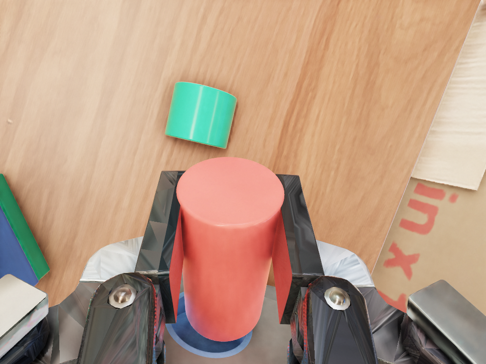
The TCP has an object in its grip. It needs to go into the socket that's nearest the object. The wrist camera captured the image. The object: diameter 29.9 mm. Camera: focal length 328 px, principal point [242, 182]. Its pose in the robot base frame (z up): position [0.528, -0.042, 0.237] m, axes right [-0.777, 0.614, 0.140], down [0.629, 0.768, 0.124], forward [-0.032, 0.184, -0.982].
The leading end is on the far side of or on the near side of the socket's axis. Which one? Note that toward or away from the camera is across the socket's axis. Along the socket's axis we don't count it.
Far side
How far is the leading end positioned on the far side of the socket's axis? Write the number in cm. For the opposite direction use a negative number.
0.22
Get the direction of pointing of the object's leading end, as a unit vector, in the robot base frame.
[0.52, 0.67, -0.54]
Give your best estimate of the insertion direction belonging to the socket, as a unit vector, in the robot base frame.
[0.77, 0.59, -0.25]
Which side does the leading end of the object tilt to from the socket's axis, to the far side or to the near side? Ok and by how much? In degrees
Far side, 20.9°
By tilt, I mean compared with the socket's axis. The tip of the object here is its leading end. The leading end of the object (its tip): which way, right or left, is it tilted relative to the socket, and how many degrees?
Right, 7.8°
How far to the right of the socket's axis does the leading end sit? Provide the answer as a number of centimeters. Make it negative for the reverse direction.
0.36
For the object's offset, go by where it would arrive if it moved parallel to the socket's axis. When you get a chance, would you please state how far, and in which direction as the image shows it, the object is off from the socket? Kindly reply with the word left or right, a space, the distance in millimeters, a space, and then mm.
right 3.6 mm
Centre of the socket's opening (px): [209, 319]
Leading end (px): [223, 304]
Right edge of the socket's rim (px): [247, 331]
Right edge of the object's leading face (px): [261, 313]
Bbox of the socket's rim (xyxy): [170, 292, 247, 352]
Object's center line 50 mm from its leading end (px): [229, 214]
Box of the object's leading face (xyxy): [185, 272, 261, 342]
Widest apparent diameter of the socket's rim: 79 px
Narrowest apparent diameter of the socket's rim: 58 px
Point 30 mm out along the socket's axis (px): [228, 256]
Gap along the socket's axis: 0.72 cm
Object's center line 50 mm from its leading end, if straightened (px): [259, 190]
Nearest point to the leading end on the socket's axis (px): [213, 305]
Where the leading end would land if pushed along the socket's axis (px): [219, 318]
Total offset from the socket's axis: 0.42 cm
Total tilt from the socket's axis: 22.2°
